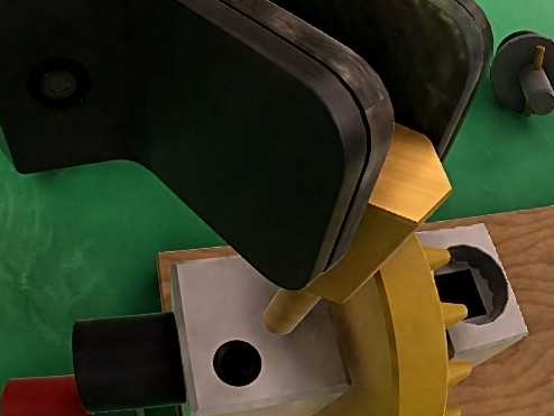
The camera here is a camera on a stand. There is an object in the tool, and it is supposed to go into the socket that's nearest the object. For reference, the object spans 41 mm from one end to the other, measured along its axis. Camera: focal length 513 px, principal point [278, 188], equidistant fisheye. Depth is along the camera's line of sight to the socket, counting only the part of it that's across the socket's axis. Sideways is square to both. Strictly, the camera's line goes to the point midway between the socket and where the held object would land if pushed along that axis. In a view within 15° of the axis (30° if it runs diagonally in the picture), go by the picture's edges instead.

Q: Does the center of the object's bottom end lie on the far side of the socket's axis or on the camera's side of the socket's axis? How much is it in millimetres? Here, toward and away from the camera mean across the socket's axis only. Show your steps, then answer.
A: Lower end at [278, 320], socket at [237, 363]
Gap along the axis ≈ 10.3 mm
Pushed straight in, it lands at [267, 341]
Its miss has a component of 32.4 px away from the camera
Scale that way ≈ 5.68 px/mm
Offset = 32.4 / 5.68 = 5.7 mm
So: 5.7 mm to the far side
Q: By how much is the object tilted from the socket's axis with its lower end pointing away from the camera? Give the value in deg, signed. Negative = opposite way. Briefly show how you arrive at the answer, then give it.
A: Lower end at [278, 320]
30 mm back along its center line: [349, 227]
If it were straight, that would be at [330, 216]
The difference has a component of 1.7 px towards the camera
At about 8.27 px/mm, that's 1.7 / 8.27 = 0.2 mm
Its tail end leans asin(0.2 / 30) = 0° that way
So: 0
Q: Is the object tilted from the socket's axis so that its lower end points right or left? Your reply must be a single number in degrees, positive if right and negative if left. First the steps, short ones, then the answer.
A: Lower end at [278, 320]
30 mm back along its center line: [349, 227]
If it were straight, that would be at [330, 216]
The difference has a component of 21.5 px right
At about 10.06 px/mm, that's 21.5 / 10.06 = 2.1 mm
Its tail end leans asin(2.1 / 30) = 4° that way, so its lower end points left
So: -4
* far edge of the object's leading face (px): [284, 306]
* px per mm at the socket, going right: 6.1
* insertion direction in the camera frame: [-0.17, 0.56, 0.81]
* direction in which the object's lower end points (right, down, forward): [-0.23, 0.53, 0.82]
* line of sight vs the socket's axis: 16°
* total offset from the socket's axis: 6.5 mm
